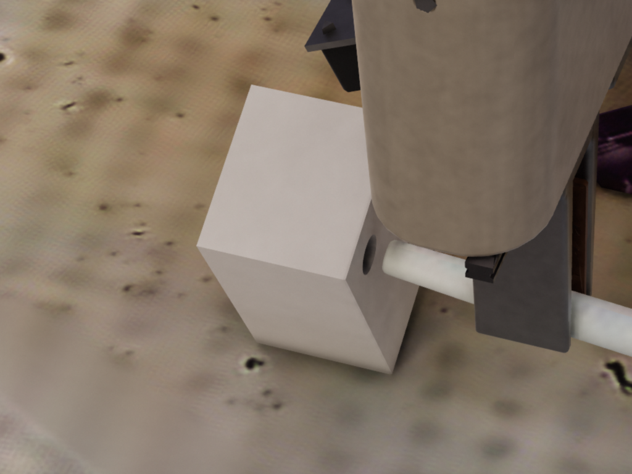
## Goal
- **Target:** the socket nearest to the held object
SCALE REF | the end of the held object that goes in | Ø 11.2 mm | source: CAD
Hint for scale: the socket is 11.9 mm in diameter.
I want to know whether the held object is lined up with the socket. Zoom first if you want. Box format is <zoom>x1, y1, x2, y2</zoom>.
<zoom>350, 180, 510, 340</zoom>
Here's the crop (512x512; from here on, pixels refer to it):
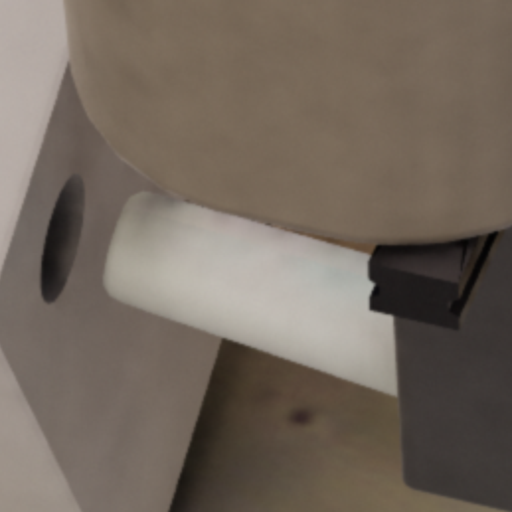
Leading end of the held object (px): (116,241)
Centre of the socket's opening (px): (62,238)
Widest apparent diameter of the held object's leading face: 112 px
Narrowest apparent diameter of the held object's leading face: 18 px
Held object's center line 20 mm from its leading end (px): (330,306)
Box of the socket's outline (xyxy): [40, 173, 84, 304]
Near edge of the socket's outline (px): (45,235)
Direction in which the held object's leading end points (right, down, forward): [-0.94, -0.29, 0.19]
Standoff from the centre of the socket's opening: 5.2 mm
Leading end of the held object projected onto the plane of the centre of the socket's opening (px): (61,228)
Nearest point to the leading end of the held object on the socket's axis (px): (117,251)
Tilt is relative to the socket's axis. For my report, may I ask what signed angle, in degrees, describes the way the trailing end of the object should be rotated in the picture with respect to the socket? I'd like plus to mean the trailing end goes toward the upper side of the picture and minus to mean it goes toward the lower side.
+4°
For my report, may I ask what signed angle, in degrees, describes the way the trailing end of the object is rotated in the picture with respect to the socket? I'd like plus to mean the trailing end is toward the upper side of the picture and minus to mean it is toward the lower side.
-4°
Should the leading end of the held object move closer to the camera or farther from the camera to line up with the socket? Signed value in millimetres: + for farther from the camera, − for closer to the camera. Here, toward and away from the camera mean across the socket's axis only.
1.3
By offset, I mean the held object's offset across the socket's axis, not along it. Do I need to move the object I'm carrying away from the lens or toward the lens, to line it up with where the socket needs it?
I need to move it away from the lens.
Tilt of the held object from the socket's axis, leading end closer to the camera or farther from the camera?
Closer
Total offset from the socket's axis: 1.5 mm
